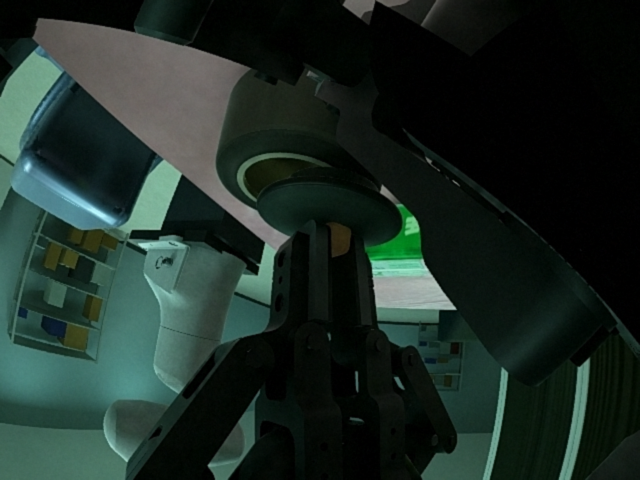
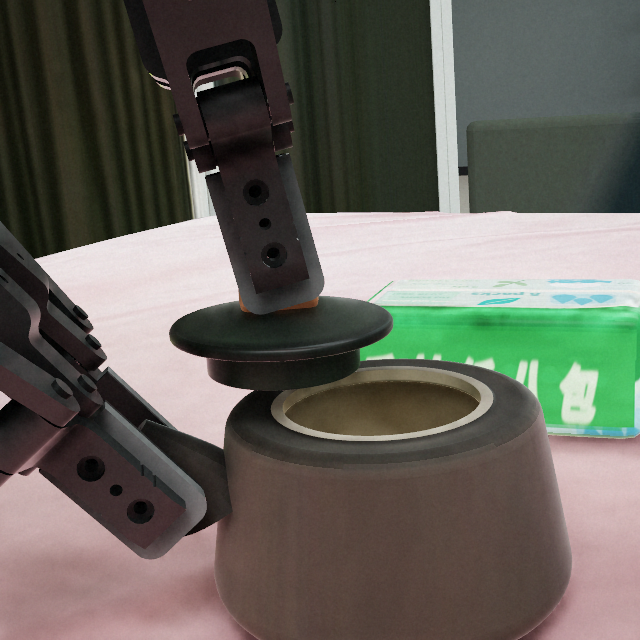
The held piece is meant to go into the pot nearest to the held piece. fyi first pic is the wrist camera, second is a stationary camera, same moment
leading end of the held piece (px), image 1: [332, 195]
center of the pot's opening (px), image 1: [294, 190]
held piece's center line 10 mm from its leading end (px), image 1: [329, 215]
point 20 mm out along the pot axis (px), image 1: [287, 226]
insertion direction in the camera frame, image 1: [0.14, -0.92, 0.36]
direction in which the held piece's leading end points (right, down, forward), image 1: [0.16, -0.93, 0.34]
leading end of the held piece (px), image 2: [284, 366]
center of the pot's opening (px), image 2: [380, 399]
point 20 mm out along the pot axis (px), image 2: [376, 328]
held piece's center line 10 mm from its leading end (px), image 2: [282, 331]
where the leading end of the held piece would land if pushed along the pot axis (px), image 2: [287, 401]
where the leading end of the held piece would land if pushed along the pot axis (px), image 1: [335, 176]

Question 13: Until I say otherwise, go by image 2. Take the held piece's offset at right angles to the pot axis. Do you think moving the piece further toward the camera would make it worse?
No

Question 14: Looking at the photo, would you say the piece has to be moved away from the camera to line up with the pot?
No

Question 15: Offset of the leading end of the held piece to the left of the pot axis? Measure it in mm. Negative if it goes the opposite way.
+25.7

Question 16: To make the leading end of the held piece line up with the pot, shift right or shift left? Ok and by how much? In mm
right, 25.7 mm

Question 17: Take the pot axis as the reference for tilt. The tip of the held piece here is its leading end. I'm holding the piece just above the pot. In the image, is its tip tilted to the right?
No

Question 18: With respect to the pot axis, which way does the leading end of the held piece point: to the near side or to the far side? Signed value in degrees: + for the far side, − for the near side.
0

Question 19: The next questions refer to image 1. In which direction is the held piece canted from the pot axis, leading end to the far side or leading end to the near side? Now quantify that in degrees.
near side, 2°

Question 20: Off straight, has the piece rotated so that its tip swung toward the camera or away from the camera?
Toward the camera
